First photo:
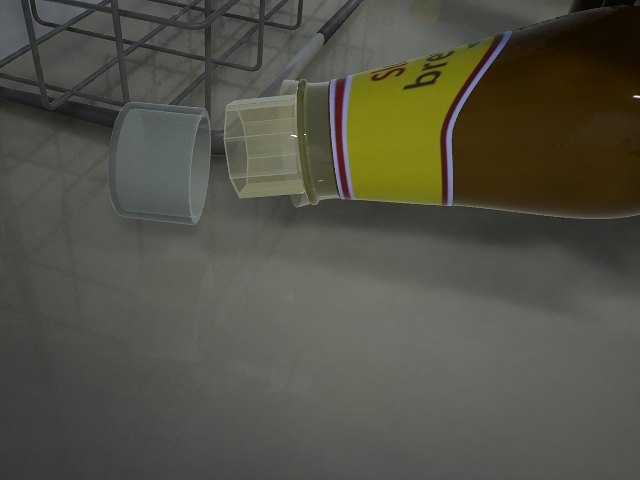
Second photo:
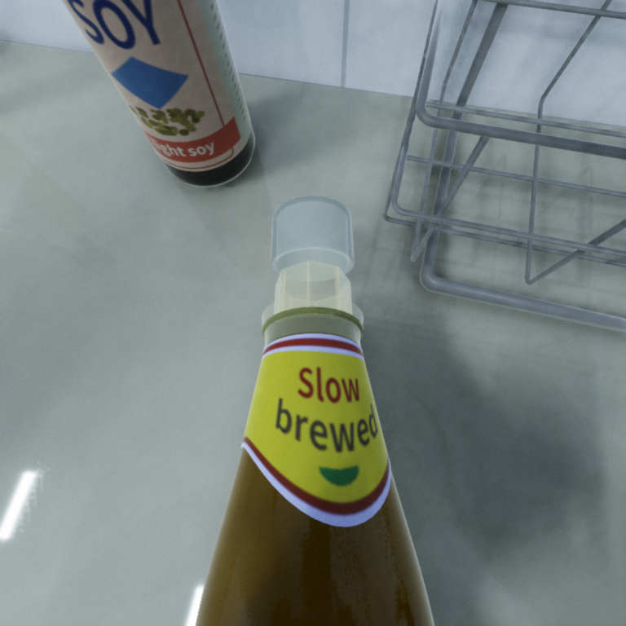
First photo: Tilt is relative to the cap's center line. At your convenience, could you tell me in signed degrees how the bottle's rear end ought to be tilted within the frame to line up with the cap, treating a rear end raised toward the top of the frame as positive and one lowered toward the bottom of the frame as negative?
-11°
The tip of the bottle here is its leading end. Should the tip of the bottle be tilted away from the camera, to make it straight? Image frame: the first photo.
No
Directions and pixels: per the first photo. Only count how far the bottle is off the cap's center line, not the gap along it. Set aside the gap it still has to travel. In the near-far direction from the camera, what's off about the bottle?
It's too near the camera.
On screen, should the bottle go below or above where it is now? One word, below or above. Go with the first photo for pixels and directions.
below
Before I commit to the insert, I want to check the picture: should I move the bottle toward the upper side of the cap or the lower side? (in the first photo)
Move it toward the lower side in the picture.
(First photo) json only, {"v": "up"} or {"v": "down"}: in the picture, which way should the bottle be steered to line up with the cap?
{"v": "down"}
